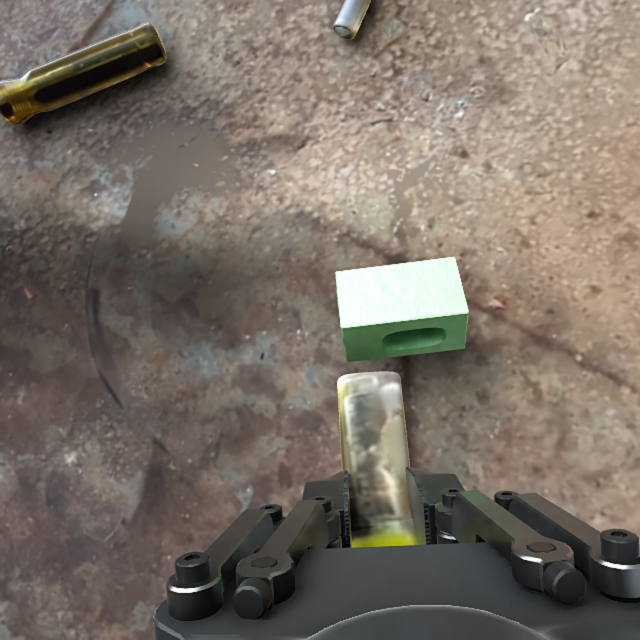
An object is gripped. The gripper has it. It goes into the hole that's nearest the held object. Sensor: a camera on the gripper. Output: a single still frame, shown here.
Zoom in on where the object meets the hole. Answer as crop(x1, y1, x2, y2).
crop(240, 290, 570, 620)
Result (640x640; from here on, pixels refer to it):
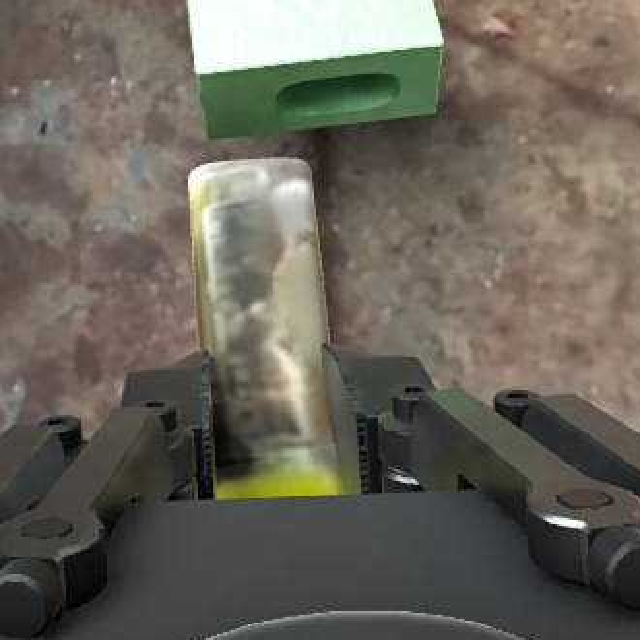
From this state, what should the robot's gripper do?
Swing the object's rear end 6 degrees towards the camera, pivoting on its leading end. Move the object 19.8 mm right and 5.4 mm towards the camera. Then guide it straight in.
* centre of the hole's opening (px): (337, 95)
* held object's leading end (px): (248, 168)
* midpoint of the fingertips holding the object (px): (263, 361)
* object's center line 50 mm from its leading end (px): (272, 419)
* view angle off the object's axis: 64 degrees
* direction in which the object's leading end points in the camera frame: [-0.05, -0.85, 0.52]
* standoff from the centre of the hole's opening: 11.0 mm
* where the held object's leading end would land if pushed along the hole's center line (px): (242, 123)
